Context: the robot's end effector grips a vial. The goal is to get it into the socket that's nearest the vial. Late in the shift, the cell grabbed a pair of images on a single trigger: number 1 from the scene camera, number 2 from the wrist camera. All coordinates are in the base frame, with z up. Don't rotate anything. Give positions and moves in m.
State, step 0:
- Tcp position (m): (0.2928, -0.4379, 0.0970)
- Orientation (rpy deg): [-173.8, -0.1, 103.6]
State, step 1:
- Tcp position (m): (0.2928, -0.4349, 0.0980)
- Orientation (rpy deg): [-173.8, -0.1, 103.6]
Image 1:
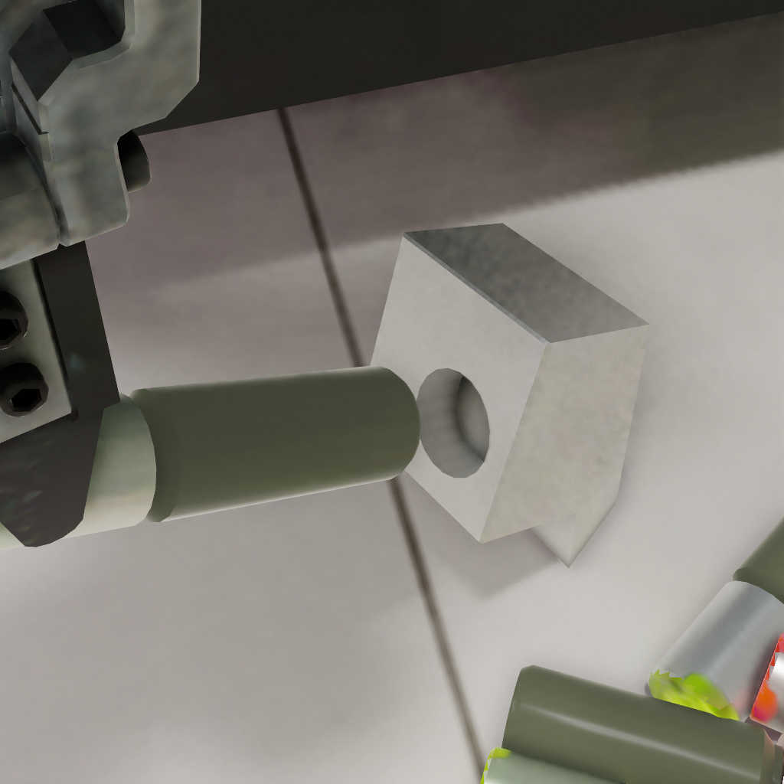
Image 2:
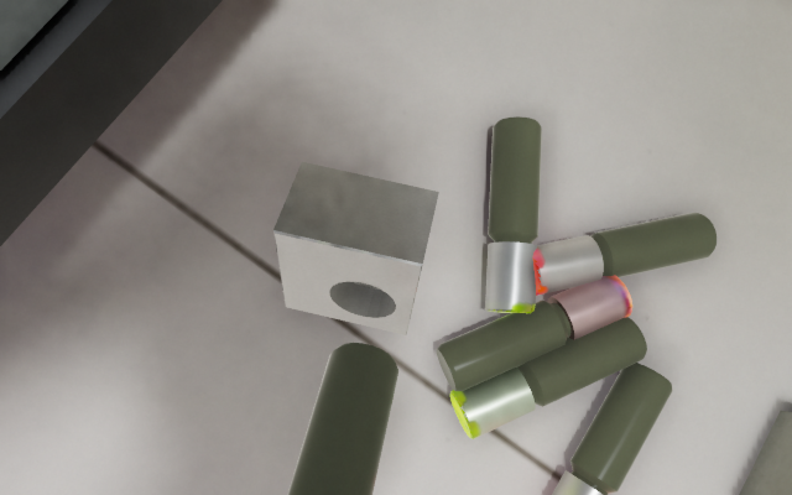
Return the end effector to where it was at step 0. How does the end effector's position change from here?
(0.0000, -0.0030, -0.0010)
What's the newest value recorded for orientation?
[-173.8, -0.1, 103.6]
